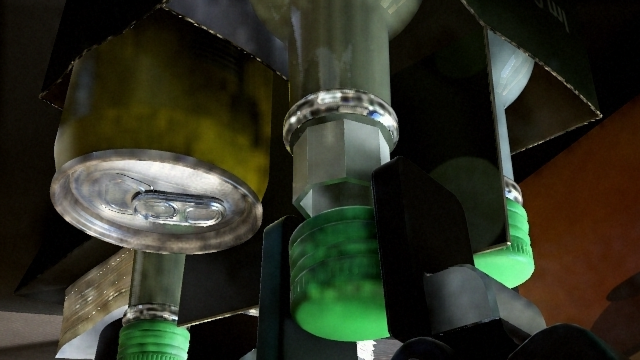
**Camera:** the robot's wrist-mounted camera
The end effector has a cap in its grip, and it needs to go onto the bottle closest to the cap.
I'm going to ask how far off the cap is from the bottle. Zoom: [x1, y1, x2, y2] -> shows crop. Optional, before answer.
[220, 100, 480, 360]
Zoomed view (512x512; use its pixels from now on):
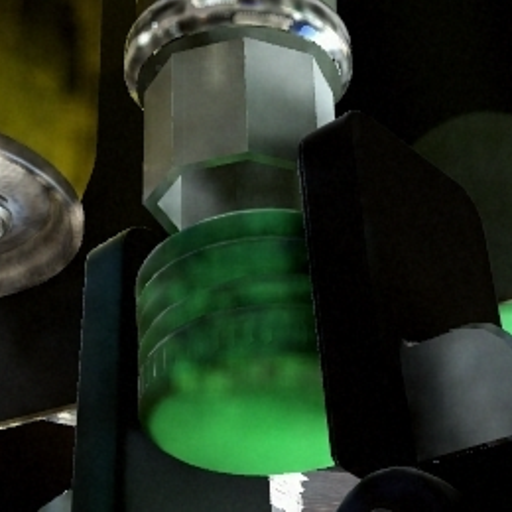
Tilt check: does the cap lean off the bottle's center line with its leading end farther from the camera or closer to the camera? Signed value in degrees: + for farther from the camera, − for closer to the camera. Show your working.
If it were straight, the cap would be seen about 64° from end-on
It's seen about 57° from end-on
Its rear end leans 64 - 57 = 7° closer to the camera, so its leading end points farther from the camera
Answer: 7
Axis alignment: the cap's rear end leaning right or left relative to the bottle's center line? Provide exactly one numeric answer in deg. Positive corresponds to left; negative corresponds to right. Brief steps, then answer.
Leading end at [261, 272]
10 mm back along its center line: [266, 358]
If it were straight, that would be at [265, 363]
The difference has a component of 2.1 px right
At about 10.19 px/mm, that's 2.1 / 10.19 = 0.2 mm
Its rear end leans asin(0.2 / 10) = 1° that way, so its leading end points left
Answer: -1
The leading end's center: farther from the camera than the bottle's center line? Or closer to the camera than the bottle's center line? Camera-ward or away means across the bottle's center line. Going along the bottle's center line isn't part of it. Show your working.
Leading end at [261, 272], bottle at [243, 204]
Gap along the axis ≈ 7.2 mm
Pushed straight on, it lands at [259, 211]
Its miss has a component of 6.9 px farther from the camera
Scale that way ≈ 4.66 px/mm
Offset = 6.9 / 4.66 = 1.5 mm
Answer: farther
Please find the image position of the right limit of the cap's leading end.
[386, 266]
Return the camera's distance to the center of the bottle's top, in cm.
13.7 cm
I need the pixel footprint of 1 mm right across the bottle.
9.6
